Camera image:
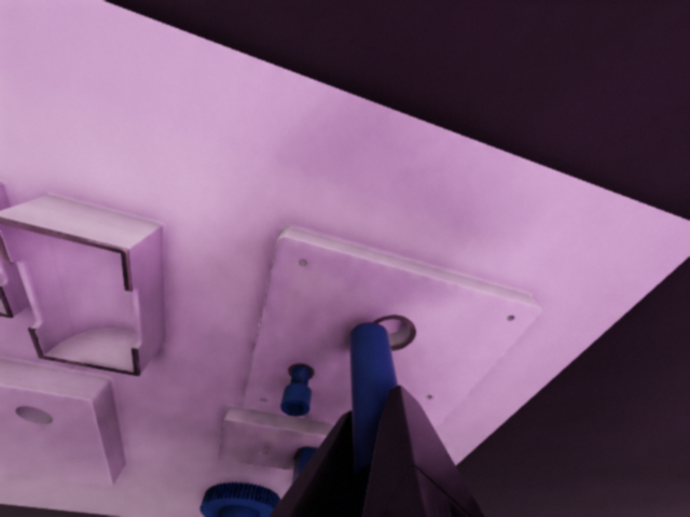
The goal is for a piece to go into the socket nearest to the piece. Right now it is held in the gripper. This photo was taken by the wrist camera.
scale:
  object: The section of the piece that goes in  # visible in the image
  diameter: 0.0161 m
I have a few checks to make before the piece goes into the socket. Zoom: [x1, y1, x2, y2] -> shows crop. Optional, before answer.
[270, 270, 440, 440]
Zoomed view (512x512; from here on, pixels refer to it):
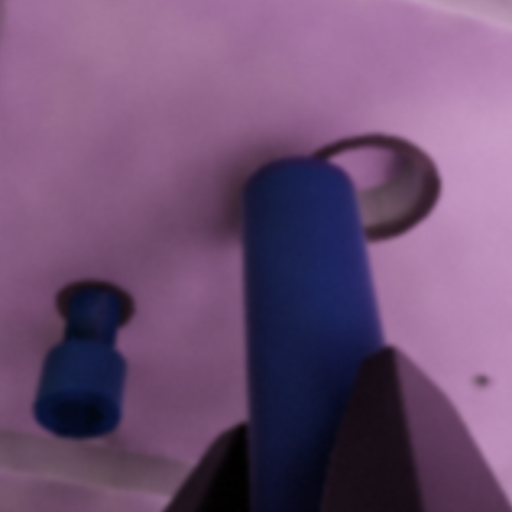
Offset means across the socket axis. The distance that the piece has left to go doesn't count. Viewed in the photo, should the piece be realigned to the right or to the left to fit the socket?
Right
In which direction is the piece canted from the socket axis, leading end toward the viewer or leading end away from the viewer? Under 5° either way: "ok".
ok
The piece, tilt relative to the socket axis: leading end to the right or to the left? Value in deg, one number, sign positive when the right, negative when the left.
-1
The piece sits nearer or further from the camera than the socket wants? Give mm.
Nearer, 6.3 mm.
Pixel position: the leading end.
(297, 196)
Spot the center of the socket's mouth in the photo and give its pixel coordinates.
(365, 190)
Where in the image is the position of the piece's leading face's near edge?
(290, 154)
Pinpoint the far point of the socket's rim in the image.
(370, 231)
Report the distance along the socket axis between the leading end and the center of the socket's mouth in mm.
5.5 mm
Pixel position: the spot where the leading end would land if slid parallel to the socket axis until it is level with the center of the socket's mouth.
(295, 167)
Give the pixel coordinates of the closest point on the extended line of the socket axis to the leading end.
(370, 219)
